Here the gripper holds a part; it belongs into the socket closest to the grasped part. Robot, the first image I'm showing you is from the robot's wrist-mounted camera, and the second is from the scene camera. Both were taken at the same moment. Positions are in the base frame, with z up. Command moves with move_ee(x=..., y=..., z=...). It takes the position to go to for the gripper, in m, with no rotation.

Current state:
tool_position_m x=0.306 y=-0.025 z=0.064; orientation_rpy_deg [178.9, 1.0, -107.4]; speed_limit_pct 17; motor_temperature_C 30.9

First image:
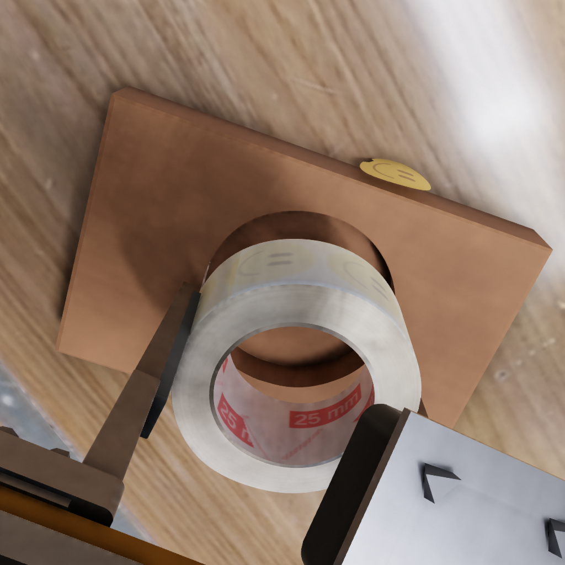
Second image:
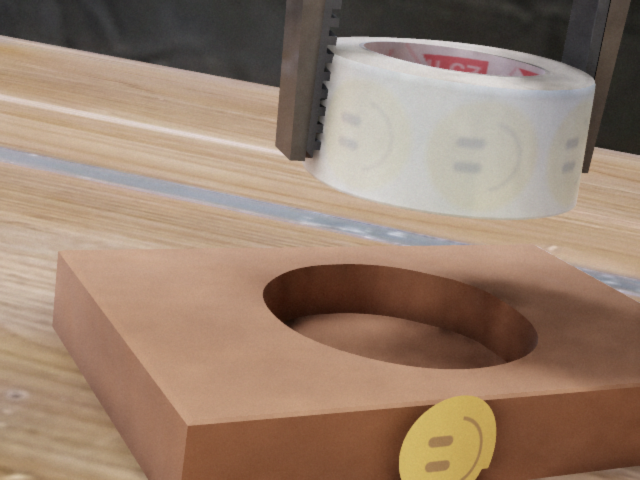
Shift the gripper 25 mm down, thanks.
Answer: move_ee(x=0.306, y=-0.025, z=0.039)
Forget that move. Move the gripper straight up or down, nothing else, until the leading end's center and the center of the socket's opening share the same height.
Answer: move_ee(x=0.306, y=-0.025, z=0.028)
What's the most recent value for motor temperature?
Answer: 30.9 C
